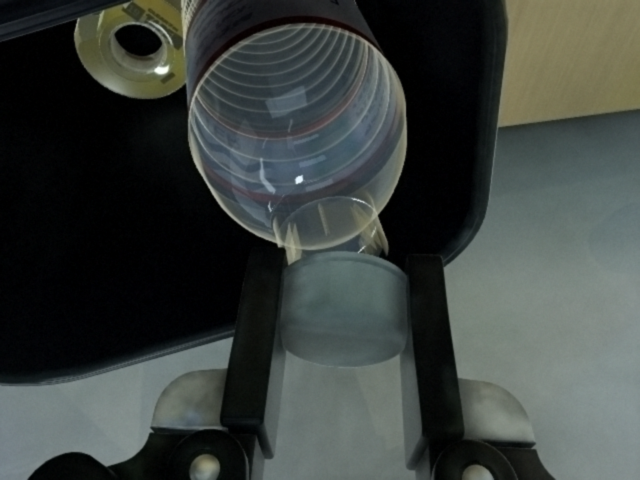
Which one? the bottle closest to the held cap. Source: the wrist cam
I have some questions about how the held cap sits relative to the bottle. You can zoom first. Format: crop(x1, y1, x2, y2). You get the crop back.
crop(240, 160, 470, 390)
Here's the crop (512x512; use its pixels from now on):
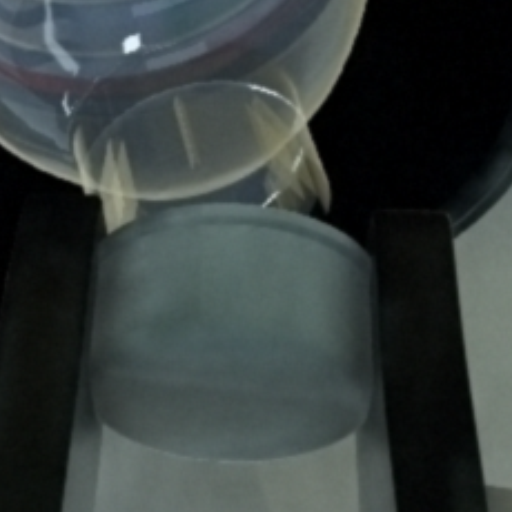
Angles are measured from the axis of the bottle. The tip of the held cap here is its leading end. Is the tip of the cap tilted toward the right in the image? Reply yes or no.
yes
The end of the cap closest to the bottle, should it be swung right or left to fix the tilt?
It should be swung left.
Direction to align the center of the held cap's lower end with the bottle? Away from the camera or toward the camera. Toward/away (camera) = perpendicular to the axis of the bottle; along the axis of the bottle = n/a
away
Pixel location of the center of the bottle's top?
(214, 225)
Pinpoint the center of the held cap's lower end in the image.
(230, 290)
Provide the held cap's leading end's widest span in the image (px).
301
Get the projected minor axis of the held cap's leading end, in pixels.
160
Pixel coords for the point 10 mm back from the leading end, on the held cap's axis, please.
(227, 383)
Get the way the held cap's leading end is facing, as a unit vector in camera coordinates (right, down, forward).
[0.06, -0.79, 0.61]
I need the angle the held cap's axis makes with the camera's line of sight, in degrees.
58
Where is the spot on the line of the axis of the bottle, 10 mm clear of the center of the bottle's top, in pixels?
(237, 305)
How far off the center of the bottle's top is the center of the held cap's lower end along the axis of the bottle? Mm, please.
9.4 mm
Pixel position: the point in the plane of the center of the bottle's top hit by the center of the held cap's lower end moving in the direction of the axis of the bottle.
(209, 215)
